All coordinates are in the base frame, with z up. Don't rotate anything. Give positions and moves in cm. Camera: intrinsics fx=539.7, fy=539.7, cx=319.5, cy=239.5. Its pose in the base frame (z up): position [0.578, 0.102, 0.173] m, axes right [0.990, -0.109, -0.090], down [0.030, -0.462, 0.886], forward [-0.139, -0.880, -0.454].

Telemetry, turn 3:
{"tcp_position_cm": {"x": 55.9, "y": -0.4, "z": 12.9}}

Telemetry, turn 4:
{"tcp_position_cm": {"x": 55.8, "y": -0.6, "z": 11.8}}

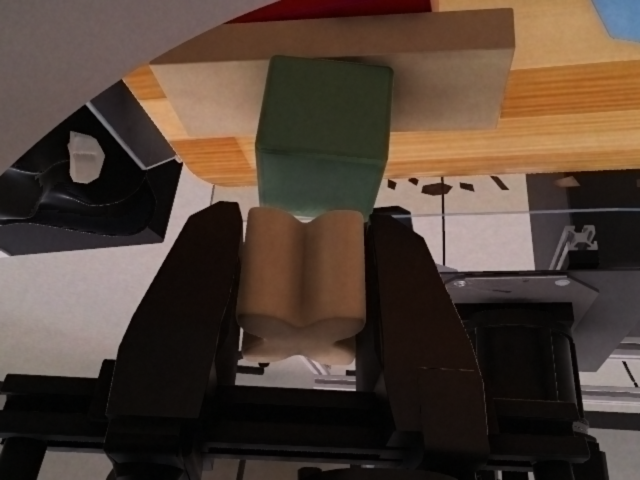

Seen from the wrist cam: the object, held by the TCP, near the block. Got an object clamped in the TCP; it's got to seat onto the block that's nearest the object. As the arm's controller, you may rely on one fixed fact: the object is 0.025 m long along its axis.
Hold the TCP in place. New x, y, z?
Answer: {"x": 55.8, "y": -0.6, "z": 11.8}
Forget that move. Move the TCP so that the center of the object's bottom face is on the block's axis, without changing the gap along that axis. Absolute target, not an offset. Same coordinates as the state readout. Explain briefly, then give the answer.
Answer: Now at {"x": 55.8, "y": -0.6, "z": 11.8}
Move by {"x": 0.2, "y": 0.0, "z": 0.0}
x: 55.8 + 0.2 = 56.0
y: -0.6 + 0.0 = -0.6
z: 11.8 + 0.0 = 11.8
So: {"x": 56.0, "y": -0.6, "z": 11.8}
